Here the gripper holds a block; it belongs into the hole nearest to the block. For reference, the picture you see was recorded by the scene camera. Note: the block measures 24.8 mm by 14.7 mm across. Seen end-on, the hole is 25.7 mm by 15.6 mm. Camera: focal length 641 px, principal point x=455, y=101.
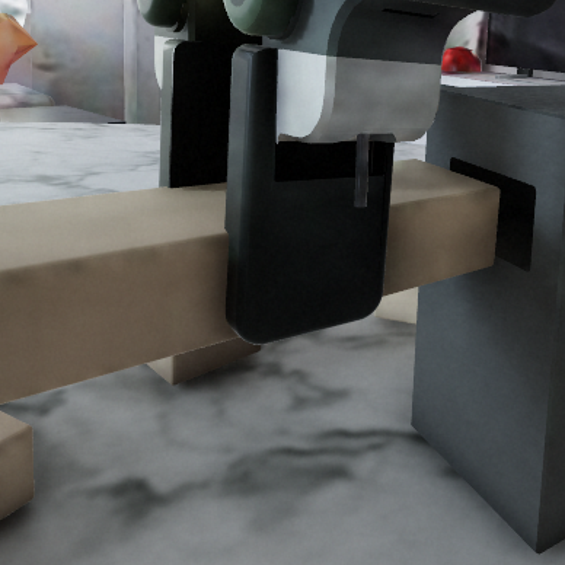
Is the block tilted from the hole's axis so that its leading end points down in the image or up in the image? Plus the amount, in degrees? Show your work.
Leading end at x=453, y=208
50 mm back along its center line: x=186, y=258
If it were straight, that would be at x=175, y=251
The difference has a component of 9.0 px down in the image
At about 7.09 px/mm, that's 9.0 / 7.09 = 1.3 mm
Its tail end leans asin(1.3 / 50) = 1° that way, so its leading end points up in the image
Answer: Up, 1°
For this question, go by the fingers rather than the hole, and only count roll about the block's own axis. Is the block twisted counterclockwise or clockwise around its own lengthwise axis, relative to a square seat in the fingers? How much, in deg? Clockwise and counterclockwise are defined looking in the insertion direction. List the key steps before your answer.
Across its leading end, its midline runs from x=450, y=245 to x=456, y=171
Square in the fingers, that would run from x=451, y=245 to x=455, y=171
So it's rolled about 1° clockwise
Answer: Clockwise, 1°
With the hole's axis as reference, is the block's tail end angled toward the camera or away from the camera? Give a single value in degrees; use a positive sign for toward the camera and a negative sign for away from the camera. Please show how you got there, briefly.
If it were straight, the block would be seen about 55° from end-on
It's seen about 50° from end-on
Its tail end leans 55 - 50 = 5° toward the camera, so its leading end points away from the camera
Answer: 5
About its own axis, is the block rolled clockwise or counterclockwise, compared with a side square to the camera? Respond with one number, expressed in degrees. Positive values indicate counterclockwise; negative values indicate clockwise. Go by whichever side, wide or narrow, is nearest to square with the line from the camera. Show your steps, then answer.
Across its leading end, its midline runs from x=450, y=245 to x=456, y=171
Square to the camera, that would run from x=460, y=246 to x=446, y=170
So it's rolled about 23° clockwise
Answer: -23
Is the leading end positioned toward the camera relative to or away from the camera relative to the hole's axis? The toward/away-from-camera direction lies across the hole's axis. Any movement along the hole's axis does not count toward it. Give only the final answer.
Away
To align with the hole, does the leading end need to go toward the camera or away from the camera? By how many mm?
Toward, 5.1 mm
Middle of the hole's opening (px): x=487, y=210
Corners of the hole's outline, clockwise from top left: x=450, y=156, x=536, y=186, x=530, y=273, x=446, y=229
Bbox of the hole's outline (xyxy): [446, 156, 536, 273]
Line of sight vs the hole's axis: 52°
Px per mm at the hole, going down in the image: 5.4
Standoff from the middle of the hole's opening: 4.1 mm
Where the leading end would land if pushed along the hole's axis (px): x=470, y=205
